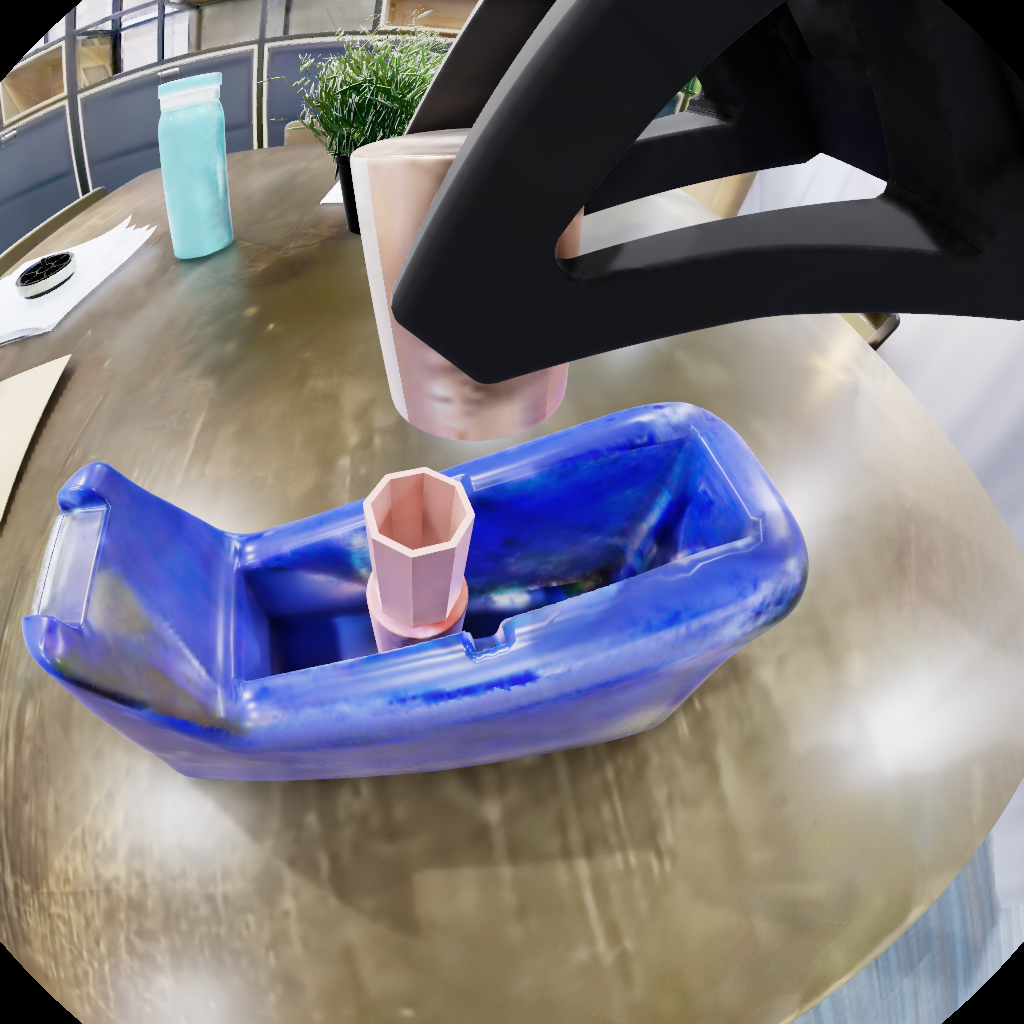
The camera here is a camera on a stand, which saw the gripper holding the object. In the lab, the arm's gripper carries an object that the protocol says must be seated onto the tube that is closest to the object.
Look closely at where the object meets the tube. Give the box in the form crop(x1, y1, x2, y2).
crop(280, 220, 690, 630)
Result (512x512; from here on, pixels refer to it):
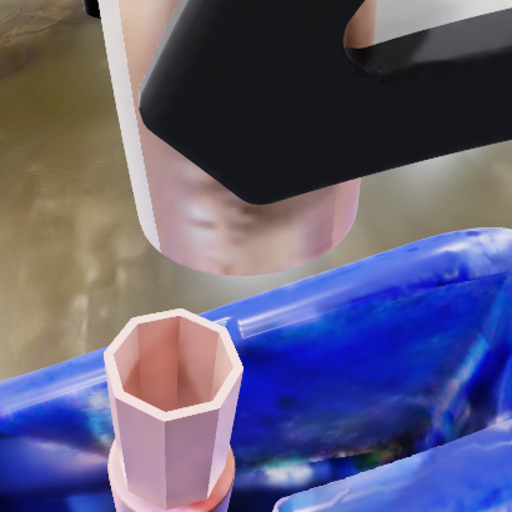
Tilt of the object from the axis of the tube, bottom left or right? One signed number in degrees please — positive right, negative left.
10
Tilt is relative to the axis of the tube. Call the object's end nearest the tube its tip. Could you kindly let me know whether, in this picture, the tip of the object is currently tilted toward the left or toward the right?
The tip is tilted toward the right.
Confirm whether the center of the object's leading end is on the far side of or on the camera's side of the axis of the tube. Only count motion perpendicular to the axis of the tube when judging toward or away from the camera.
far side
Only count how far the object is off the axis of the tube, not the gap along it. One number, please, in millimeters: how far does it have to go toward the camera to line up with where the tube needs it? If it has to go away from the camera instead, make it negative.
+4.6 mm
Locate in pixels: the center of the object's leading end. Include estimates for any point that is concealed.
(247, 204)
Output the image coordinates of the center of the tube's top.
(173, 360)
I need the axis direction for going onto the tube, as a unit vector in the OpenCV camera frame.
[-0.18, 0.60, 0.78]
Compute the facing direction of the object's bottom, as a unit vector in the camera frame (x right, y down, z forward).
[-0.01, 0.60, 0.80]
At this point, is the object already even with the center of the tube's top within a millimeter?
no
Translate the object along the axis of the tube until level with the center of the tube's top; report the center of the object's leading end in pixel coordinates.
(226, 341)
